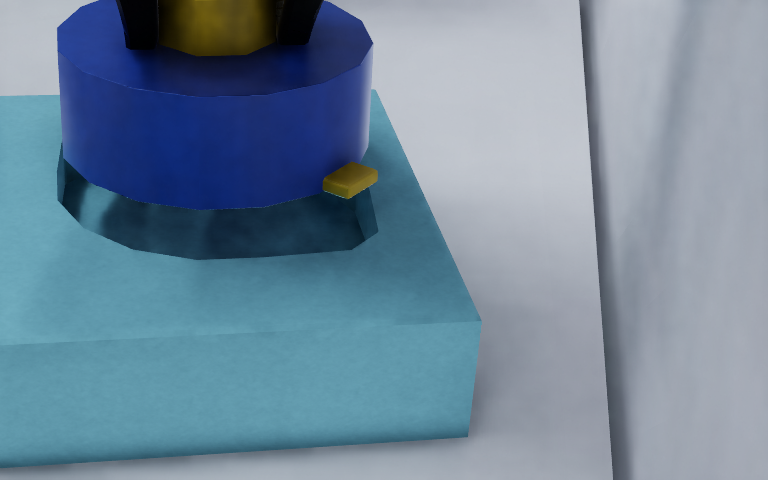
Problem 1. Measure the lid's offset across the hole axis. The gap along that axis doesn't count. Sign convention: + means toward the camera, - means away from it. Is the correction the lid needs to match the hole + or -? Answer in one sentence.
The correction is +.
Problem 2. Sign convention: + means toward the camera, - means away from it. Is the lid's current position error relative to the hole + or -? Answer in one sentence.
The error is -.
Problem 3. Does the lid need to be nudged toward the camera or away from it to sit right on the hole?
Toward it
